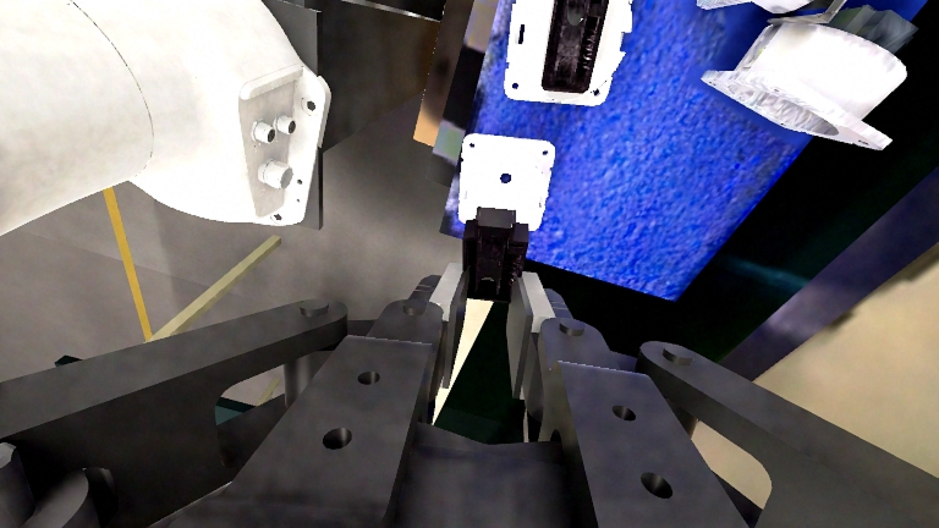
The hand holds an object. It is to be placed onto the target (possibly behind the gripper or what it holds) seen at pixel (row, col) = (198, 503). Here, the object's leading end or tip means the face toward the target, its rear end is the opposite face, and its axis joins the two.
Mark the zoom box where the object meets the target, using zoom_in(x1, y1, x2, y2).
zoom_in(320, 0, 660, 340)
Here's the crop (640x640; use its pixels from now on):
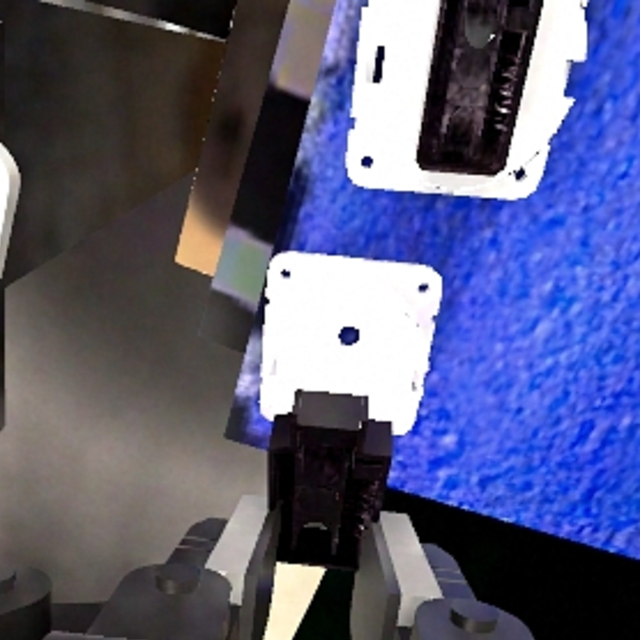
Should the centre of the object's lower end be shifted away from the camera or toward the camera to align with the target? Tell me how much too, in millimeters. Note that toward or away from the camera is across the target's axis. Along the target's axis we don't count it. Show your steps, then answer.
Leading end at (327, 471), target at (344, 374)
Gap along the axis ≈ 61.3 mm
Pushed straight on, it lands at (336, 340)
Its miss has a component of 33.9 px toward the camera
Scale that way ≈ 3.89 px/mm
Offset = 33.9 / 3.89 = 8.7 mm
Final answer: away, 8.7 mm
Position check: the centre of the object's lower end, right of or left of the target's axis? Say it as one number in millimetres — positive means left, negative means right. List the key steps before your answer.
Leading end at (327, 471), target at (344, 374)
Gap along the axis ≈ 61.3 mm
Pushed straight on, it lands at (336, 340)
Its miss has a component of 9.3 px left
Scale that way ≈ 4.08 px/mm
Offset = 9.3 / 4.08 = 2.3 mm
Final answer: 2.3
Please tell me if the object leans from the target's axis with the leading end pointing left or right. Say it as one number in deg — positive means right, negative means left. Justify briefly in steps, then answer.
Leading end at (327, 471)
10 mm back along its center line: (322, 519)
If it were straight, that would be at (324, 506)
The difference has a component of 2.0 px left
At about 6.64 px/mm, that's 2.0 / 6.64 = 0.3 mm
Its rear end leans asin(0.3 / 10) = 2° that way, so its leading end points right
Final answer: 2
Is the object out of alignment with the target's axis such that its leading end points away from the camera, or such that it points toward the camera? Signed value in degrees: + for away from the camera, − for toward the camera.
-16
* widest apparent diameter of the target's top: 167 px
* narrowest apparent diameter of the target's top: 156 px
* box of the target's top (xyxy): [262, 290, 429, 446]
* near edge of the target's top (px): (349, 289)
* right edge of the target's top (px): (429, 377)
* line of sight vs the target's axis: 23°
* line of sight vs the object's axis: 47°
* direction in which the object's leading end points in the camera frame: [0.12, -0.76, 0.64]
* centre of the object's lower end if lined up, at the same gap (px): (338, 516)
